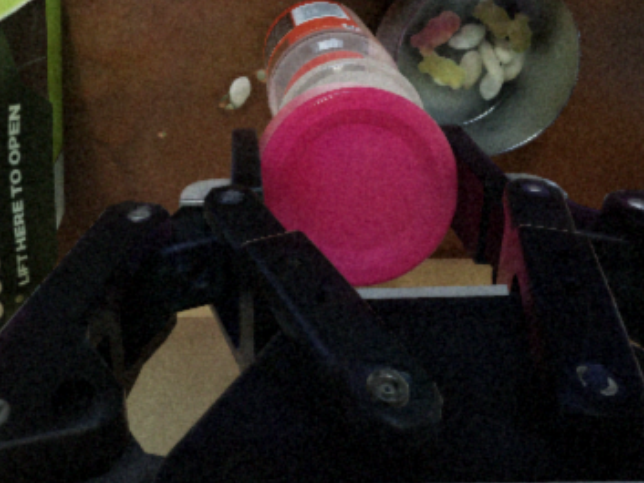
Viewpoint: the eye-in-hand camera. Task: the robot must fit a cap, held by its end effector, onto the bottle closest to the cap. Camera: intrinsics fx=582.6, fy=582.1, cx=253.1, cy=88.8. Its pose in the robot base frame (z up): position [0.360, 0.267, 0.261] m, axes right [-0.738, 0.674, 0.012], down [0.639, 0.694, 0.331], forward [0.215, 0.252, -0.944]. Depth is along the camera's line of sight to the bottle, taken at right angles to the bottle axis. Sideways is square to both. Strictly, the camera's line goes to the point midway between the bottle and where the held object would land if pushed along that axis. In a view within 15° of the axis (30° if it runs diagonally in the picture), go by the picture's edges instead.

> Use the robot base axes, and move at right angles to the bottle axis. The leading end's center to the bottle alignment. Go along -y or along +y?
+y

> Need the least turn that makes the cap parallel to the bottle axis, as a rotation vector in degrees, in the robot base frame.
[-12, 11, 0]

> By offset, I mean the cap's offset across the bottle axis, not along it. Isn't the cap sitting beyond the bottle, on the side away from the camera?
No

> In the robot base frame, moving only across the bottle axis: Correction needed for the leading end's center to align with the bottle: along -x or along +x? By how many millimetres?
5 mm -x

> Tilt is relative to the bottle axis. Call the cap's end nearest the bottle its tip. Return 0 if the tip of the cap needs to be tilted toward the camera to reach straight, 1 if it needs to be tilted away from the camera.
0

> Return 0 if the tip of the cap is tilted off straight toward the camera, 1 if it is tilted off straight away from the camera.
1

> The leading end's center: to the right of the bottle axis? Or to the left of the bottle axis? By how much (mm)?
6 mm left

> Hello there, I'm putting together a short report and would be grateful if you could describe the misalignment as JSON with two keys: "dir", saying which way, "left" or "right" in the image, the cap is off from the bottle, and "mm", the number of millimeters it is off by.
{"dir": "left", "mm": 6}

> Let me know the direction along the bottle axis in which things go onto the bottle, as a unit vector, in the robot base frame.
[0.00, 0.00, -1.00]

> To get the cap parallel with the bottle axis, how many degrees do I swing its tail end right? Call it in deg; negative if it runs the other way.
-6.5

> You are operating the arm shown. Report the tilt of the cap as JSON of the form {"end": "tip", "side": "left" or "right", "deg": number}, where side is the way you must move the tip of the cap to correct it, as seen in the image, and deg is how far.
{"end": "tip", "side": "right", "deg": 6.5}
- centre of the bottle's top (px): x=352, y=135
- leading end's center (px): x=345, y=173
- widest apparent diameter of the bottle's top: 147 px
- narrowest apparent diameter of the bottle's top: 131 px
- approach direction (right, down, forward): [-0.01, -0.33, 0.94]
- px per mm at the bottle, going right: 3.0
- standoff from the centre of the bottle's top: 30 mm
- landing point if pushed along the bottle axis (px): x=331, y=132
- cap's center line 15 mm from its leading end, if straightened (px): x=354, y=200
